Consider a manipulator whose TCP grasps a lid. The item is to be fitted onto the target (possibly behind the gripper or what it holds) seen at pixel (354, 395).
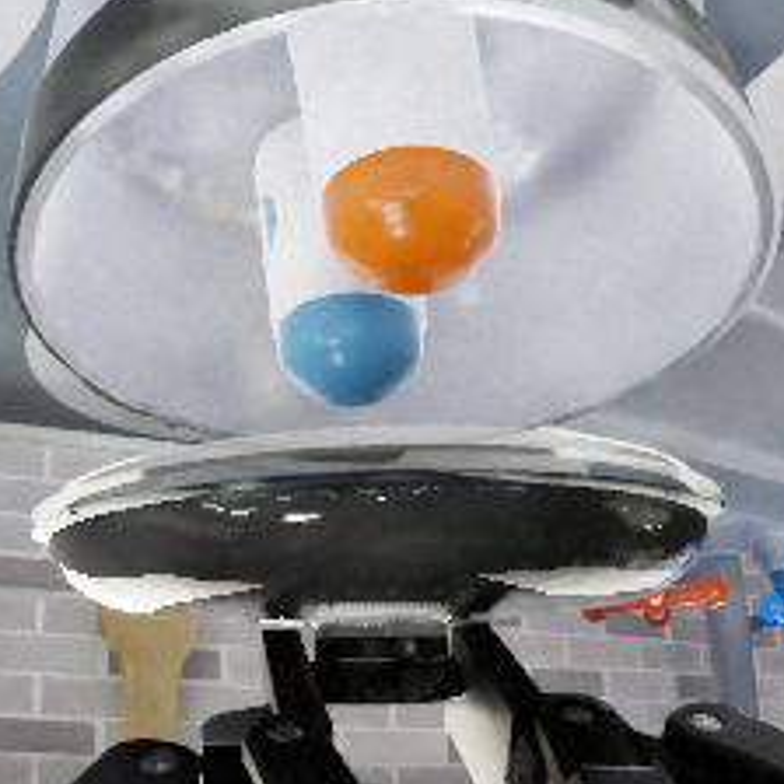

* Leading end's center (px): (377, 505)
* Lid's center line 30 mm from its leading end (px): (381, 673)
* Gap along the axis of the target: 21.4 mm
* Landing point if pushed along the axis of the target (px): (369, 399)
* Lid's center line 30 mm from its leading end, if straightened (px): (386, 670)
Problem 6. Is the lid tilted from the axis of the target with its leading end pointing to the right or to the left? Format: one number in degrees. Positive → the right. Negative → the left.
1
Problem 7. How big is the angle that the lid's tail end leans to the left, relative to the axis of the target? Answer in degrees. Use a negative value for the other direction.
1
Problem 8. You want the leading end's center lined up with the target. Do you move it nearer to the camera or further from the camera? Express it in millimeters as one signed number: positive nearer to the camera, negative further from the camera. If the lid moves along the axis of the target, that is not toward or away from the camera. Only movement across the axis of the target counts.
1.8
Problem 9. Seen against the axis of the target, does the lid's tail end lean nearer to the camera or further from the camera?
Further
